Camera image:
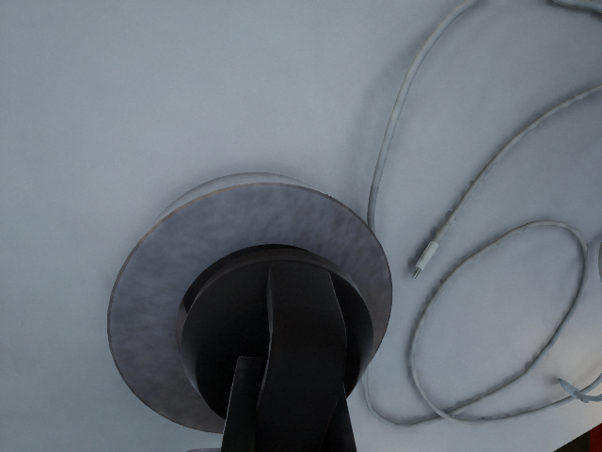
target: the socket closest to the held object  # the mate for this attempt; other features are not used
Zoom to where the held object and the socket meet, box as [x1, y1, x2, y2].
[80, 80, 450, 450]
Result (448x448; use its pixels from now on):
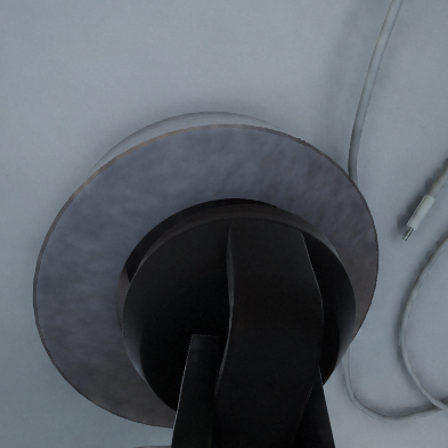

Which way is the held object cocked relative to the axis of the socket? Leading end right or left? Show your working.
Leading end at (241, 301)
50 mm back along its center line: (246, 436)
If it were straight, that would be at (281, 429)
The difference has a component of 35.3 px left
At about 4.43 px/mm, that's 35.3 / 4.43 = 8.0 mm
Its tail end leans asin(8.0 / 50) = 9° that way, so its leading end points right
Answer: Right

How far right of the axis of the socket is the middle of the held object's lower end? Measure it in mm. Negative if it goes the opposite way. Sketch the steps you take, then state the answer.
Leading end at (241, 301), socket at (226, 294)
Gap along the axis ≈ 7.2 mm
Pushed straight in, it lands at (238, 290)
Its miss has a component of 12.5 px right
Scale that way ≈ 2.69 px/mm
Offset = 12.5 / 2.69 = 4.6 mm
Answer: 4.6
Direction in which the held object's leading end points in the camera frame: [-0.09, -0.29, 0.95]
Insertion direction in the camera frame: [-0.25, -0.28, 0.93]
